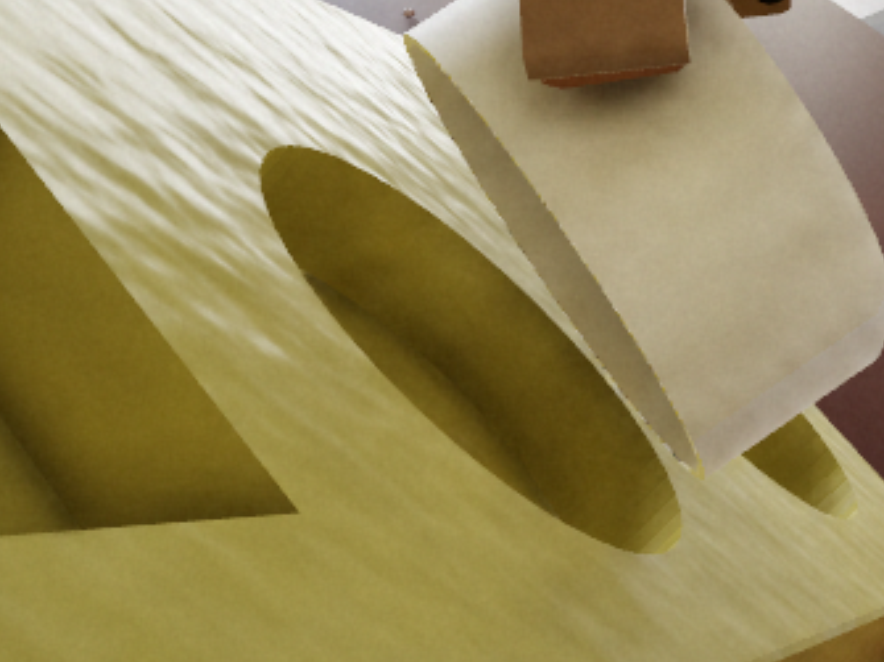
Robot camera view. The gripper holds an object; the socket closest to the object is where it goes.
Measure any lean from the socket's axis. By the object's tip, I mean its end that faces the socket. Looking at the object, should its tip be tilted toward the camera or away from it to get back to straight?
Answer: away

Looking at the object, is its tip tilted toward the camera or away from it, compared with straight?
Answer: toward

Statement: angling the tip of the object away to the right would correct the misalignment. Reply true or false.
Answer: true

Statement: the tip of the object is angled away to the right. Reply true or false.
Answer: false

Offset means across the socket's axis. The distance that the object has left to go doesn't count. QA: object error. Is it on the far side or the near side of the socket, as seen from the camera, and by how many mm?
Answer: Near side, 5 mm

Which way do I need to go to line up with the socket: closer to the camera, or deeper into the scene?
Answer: Deeper into the scene.
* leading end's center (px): (550, 259)
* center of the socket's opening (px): (479, 341)
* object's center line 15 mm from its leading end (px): (678, 174)
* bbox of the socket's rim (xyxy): [260, 146, 680, 553]
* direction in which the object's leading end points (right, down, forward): [-0.82, 0.56, -0.11]
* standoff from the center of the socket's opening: 12 mm
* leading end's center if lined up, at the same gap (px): (562, 255)
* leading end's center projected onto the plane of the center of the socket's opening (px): (465, 348)
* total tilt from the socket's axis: 21.0°
